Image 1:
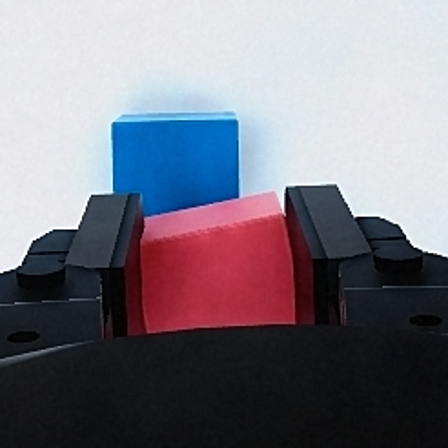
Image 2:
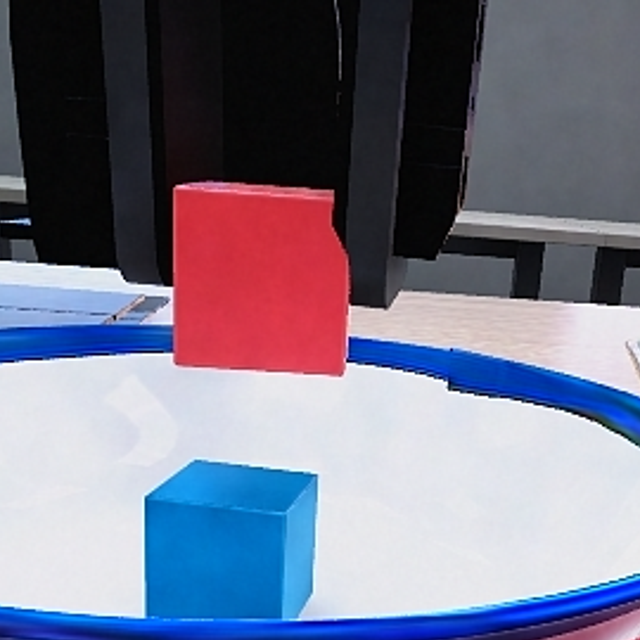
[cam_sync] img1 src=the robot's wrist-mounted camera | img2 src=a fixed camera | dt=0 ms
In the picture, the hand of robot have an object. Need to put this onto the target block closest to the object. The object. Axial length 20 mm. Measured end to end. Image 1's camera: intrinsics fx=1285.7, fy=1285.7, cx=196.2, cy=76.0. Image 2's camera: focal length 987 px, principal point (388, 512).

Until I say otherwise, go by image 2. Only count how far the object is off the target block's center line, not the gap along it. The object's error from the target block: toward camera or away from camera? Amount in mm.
Toward camera, 12 mm.
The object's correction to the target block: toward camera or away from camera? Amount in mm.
Away from camera, 12 mm.
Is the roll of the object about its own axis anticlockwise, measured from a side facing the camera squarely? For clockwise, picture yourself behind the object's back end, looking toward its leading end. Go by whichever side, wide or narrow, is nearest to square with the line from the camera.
no
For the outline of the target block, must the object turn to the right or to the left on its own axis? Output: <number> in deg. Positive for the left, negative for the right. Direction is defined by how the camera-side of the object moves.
+10
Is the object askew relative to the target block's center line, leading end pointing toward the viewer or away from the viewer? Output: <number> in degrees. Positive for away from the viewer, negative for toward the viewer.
+1
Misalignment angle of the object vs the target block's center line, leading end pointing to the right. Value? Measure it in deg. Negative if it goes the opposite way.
0
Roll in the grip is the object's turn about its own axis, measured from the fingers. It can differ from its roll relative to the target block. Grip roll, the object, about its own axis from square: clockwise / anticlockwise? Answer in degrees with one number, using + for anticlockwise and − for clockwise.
+9
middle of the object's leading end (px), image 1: (220, 271)
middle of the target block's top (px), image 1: (175, 184)
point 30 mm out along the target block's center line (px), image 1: (169, 210)
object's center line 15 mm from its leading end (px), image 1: (221, 295)
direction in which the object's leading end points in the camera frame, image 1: [0.01, -0.06, 1.00]
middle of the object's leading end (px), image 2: (267, 355)
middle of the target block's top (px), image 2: (236, 483)
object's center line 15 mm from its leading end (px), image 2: (270, 234)
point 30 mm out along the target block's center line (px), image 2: (241, 272)
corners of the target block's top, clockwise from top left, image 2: (142, 495), (193, 457), (320, 472), (286, 513)
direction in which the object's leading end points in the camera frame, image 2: [-0.07, 0.94, 0.34]
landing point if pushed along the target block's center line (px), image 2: (262, 510)
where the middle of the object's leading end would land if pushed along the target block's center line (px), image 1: (220, 246)
